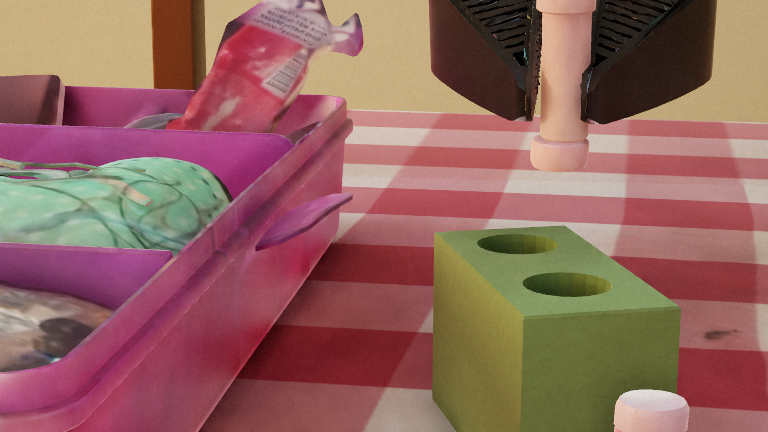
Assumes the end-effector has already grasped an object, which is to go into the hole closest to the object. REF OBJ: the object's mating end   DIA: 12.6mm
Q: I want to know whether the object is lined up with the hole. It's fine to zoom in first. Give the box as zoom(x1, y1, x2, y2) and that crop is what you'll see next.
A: zoom(380, 0, 760, 380)
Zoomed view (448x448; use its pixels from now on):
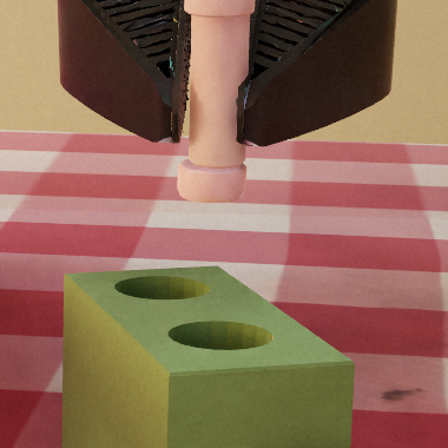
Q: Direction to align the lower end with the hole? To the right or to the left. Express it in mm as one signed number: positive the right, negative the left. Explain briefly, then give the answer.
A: Lower end at [210, 195], hole at [162, 287]
Gap along the axis ≈ 19.0 mm
Pushed straight in, it lands at [207, 294]
Its miss has a component of 45.9 px to the right
Scale that way ≈ 5.33 px/mm
Offset = 45.9 / 5.33 = 8.6 mm
Answer: -8.6
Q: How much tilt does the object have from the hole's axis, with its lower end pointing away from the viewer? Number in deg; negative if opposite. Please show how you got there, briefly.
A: If it were straight, the object would be seen about 78° from end-on
It's seen about 75° from end-on
Its tail end leans 78 - 75 = 3° toward the viewer, so its lower end points away from the viewer
Answer: 3
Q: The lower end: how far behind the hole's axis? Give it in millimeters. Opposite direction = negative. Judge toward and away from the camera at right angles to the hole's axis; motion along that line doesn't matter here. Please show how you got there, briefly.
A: Lower end at [210, 195], hole at [162, 287]
Gap along the axis ≈ 19.0 mm
Pushed straight in, it lands at [207, 294]
Its miss has a component of 5.8 px toward the viewer
Scale that way ≈ 1.34 px/mm
Offset = 5.8 / 1.34 = 4.3 mm
Answer: -4.3
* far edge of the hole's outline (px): [162, 275]
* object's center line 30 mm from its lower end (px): [216, 33]
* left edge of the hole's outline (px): [114, 286]
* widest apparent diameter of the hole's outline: 95 px
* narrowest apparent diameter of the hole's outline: 24 px
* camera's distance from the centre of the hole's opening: 33.7 cm
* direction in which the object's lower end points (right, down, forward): [0.00, 0.96, 0.29]
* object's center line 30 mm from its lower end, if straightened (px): [216, 32]
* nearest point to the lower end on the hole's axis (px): [164, 189]
